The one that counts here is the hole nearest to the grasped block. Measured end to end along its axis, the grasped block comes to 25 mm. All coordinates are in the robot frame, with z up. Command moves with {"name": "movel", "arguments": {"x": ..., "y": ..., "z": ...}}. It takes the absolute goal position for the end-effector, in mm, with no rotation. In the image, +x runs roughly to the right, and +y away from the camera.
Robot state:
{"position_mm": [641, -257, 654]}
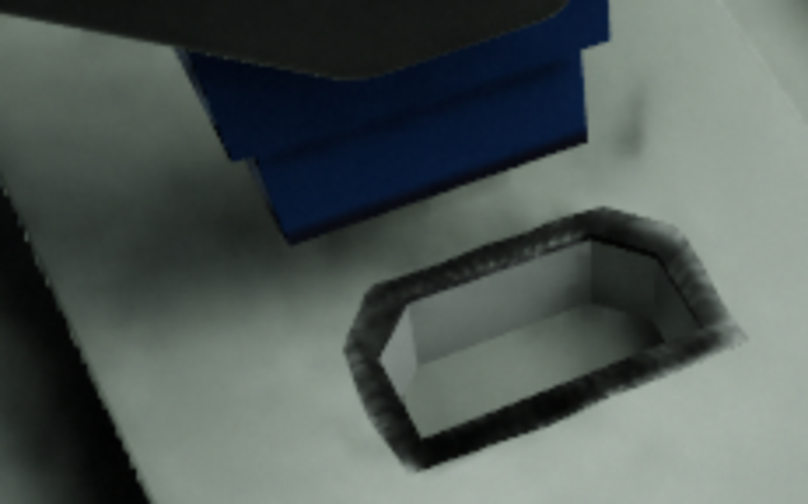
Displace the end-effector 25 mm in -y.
{"name": "movel", "arguments": {"x": 641, "y": -282, "z": 654}}
